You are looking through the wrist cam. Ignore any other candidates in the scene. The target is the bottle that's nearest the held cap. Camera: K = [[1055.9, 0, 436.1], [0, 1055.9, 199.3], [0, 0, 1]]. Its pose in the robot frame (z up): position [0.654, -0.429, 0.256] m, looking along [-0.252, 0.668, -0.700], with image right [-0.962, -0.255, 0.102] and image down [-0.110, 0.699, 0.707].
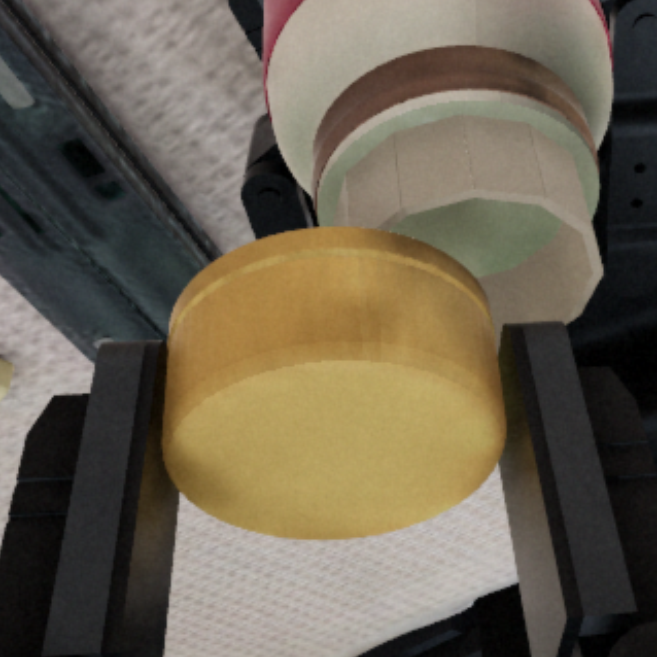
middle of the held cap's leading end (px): [333, 334]
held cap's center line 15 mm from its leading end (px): [336, 438]
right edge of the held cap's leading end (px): [491, 318]
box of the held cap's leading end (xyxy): [169, 224, 491, 424]
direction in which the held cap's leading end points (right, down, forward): [-0.09, -0.71, 0.70]
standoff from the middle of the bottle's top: 4 mm
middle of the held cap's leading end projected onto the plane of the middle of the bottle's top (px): [332, 307]
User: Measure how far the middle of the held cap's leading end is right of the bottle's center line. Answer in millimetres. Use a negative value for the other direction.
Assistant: -18
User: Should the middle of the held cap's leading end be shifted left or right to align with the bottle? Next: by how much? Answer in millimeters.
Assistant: right, 18 mm
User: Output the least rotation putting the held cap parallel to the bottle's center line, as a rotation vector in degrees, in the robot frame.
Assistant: [0, 0, 0]
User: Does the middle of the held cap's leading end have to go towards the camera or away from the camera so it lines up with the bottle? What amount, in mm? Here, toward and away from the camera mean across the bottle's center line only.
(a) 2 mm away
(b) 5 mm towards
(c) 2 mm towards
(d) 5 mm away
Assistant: c
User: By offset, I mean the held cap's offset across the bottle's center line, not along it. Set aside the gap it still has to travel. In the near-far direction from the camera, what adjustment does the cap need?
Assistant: Move it nearer the camera.
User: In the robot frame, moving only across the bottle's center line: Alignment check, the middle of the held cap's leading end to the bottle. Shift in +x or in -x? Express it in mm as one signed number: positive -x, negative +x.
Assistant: 17
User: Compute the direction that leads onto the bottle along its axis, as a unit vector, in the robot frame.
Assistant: [0.00, 0.00, -1.00]
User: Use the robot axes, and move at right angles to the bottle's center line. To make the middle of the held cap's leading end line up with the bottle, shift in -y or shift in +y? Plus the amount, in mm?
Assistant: -y, 7 mm
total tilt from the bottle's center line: 0 deg
